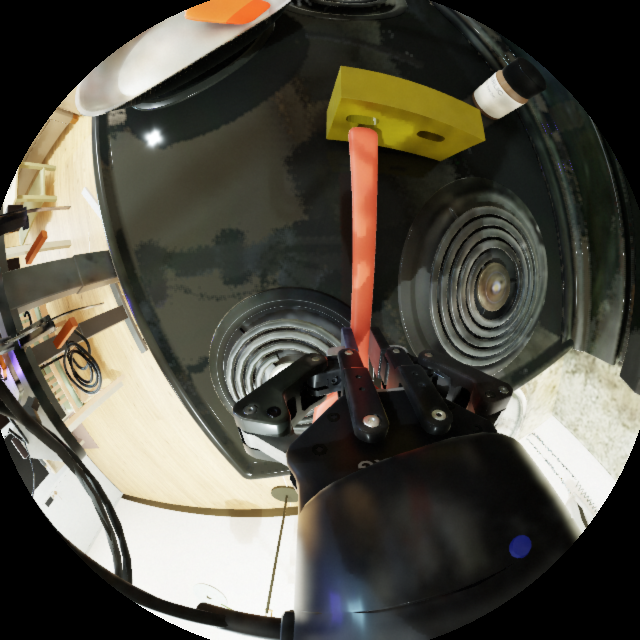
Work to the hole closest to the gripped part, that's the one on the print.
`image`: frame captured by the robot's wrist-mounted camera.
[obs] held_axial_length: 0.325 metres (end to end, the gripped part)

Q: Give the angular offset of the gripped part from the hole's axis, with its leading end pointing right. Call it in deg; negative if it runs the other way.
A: -0.7
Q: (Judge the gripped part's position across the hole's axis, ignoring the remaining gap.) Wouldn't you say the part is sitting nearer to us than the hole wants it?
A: Yes
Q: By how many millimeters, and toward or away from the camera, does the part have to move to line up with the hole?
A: 2.4 mm away from the camera.
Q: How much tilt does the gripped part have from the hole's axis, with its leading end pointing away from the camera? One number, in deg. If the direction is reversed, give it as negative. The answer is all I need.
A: -3.3
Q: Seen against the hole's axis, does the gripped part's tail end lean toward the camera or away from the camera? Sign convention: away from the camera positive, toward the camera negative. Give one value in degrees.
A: 3.3
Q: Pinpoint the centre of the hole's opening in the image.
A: [362, 119]
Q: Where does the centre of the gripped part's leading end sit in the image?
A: [362, 128]
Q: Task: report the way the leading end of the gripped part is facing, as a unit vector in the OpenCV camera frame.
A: [0.00, -0.94, -0.34]
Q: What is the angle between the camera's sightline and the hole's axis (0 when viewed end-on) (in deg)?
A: 57.6 deg
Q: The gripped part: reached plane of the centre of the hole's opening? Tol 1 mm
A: No
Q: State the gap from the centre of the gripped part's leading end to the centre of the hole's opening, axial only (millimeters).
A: 9.3 mm
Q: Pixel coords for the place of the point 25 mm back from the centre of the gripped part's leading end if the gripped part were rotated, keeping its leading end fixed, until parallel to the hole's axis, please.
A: [363, 159]
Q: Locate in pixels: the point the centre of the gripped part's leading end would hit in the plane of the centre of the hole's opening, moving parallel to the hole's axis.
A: [362, 118]
